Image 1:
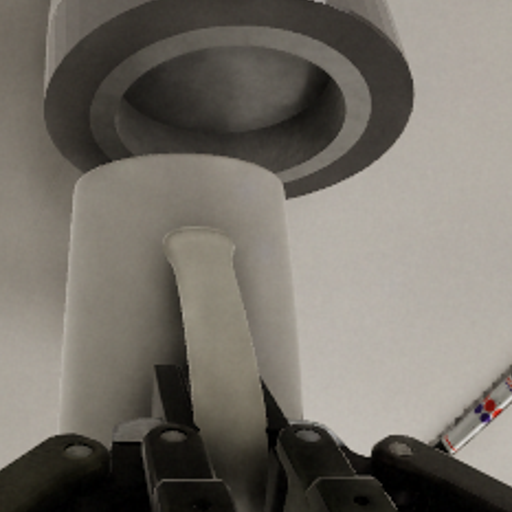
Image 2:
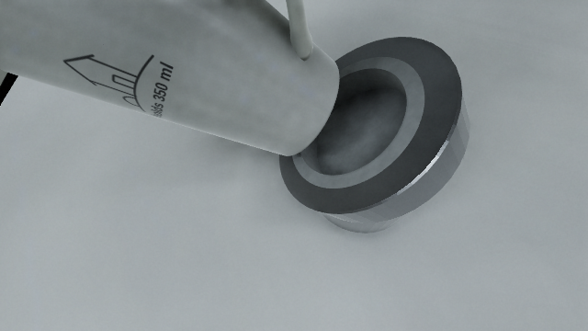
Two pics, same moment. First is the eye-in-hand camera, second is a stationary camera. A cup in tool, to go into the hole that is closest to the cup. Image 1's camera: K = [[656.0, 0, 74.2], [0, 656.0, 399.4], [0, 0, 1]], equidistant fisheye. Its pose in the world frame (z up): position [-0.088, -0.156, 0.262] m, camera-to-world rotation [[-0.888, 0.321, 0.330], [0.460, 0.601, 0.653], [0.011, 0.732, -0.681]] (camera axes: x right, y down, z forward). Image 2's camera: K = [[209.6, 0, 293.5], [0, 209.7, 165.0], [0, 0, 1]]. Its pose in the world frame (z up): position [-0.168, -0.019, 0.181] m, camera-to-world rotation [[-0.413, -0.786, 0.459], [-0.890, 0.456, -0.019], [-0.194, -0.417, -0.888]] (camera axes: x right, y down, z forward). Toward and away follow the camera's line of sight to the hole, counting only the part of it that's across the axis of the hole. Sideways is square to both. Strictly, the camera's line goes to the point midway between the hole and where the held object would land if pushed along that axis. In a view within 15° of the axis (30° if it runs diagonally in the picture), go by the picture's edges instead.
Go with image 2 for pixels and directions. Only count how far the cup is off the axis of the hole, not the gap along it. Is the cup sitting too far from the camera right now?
Yes

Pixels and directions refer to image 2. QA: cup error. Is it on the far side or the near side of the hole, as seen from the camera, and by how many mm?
Far side, 25.2 mm

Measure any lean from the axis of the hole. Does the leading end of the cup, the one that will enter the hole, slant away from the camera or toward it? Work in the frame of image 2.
toward

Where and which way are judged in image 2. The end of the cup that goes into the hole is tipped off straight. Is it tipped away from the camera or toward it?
toward

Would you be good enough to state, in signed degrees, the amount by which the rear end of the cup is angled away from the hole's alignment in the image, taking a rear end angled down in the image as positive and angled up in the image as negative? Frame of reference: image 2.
+10°

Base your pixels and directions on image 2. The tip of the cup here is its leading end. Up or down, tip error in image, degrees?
Up 10°
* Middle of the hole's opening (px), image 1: (231, 122)
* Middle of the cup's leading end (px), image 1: (178, 189)
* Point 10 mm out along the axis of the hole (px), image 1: (234, 148)
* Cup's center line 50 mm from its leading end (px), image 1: (181, 337)
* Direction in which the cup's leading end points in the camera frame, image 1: [0.01, -1.00, -0.01]
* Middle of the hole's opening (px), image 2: (343, 120)
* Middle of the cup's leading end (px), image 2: (302, 108)
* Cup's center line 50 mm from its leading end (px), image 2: (233, 71)
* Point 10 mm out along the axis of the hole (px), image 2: (334, 111)
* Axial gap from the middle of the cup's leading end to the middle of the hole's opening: 12.1 mm
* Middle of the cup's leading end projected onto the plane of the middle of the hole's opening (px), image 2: (313, 117)
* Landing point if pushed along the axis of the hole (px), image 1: (176, 159)
